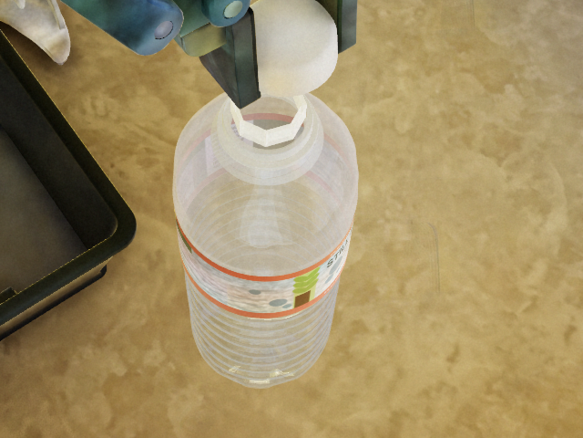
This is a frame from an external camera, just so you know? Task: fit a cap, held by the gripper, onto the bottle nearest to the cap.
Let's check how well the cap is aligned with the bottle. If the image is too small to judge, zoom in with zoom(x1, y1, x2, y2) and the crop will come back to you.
zoom(140, 0, 400, 260)
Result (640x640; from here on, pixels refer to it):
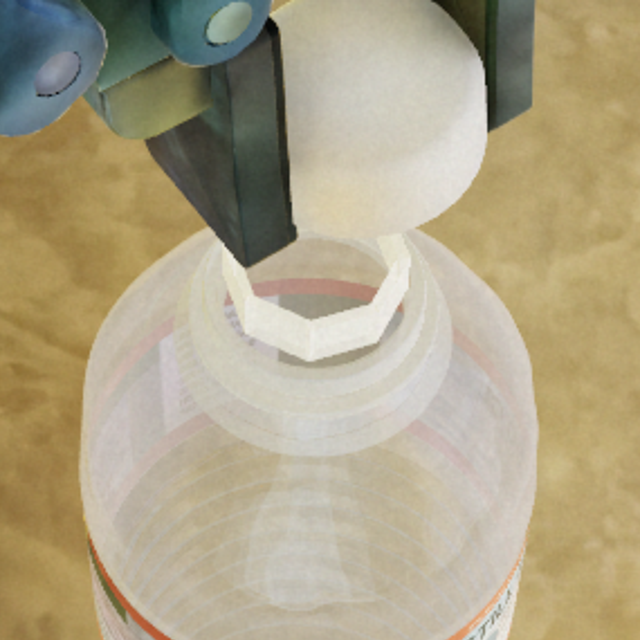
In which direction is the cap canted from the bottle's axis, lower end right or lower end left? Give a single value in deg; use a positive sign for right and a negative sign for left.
+4
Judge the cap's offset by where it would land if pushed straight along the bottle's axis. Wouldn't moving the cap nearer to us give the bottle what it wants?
No
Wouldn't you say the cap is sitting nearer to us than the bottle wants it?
Yes
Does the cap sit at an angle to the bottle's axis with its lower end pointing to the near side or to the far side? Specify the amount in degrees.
2 degrees to the near side
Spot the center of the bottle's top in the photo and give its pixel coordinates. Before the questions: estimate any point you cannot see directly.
[316, 250]
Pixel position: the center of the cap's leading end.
[360, 136]
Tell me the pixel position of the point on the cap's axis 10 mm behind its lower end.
[357, 80]
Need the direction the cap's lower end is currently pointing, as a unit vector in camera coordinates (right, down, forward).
[0.03, 0.48, 0.88]
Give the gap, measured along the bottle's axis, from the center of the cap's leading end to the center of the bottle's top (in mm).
31
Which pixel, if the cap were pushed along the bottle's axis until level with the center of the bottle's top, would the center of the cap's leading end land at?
[352, 282]
